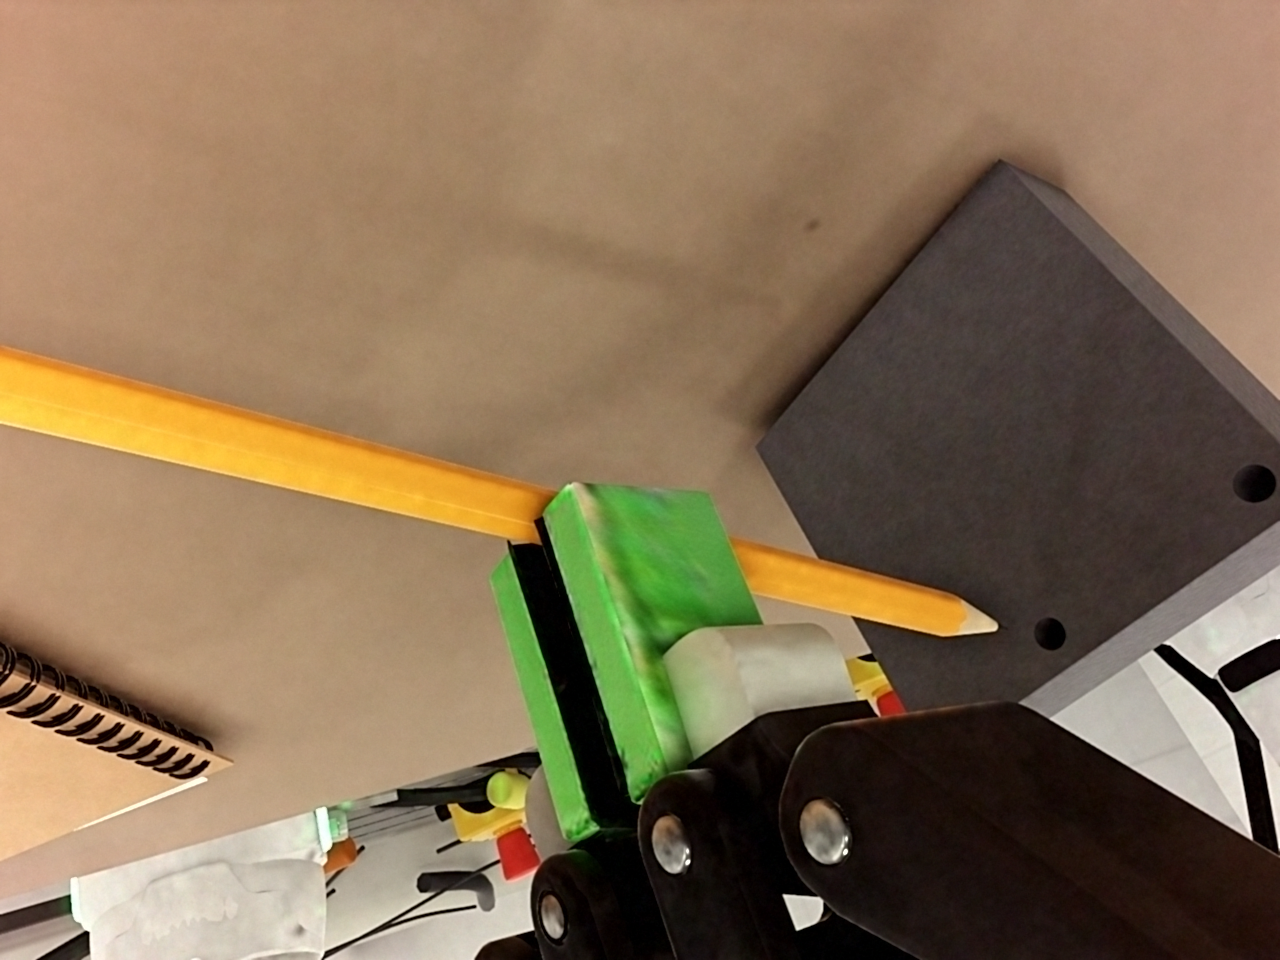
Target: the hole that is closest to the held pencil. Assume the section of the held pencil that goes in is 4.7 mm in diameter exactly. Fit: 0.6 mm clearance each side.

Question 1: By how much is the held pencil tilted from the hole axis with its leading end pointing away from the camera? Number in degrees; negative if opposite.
-5.1

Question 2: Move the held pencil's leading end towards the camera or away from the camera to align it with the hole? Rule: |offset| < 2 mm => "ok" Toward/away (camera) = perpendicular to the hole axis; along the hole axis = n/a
Towards

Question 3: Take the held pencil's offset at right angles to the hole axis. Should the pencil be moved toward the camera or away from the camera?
toward the camera

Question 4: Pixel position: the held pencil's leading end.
(1008, 629)

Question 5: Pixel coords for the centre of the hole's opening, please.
(1049, 633)

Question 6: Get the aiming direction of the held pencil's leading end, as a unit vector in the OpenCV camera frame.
[0.84, 0.24, 0.49]

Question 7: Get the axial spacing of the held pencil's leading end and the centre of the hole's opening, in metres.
0.0073 m

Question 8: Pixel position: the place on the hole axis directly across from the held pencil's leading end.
(1027, 635)

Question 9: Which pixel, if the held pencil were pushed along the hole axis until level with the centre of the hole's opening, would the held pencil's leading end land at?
(1029, 628)
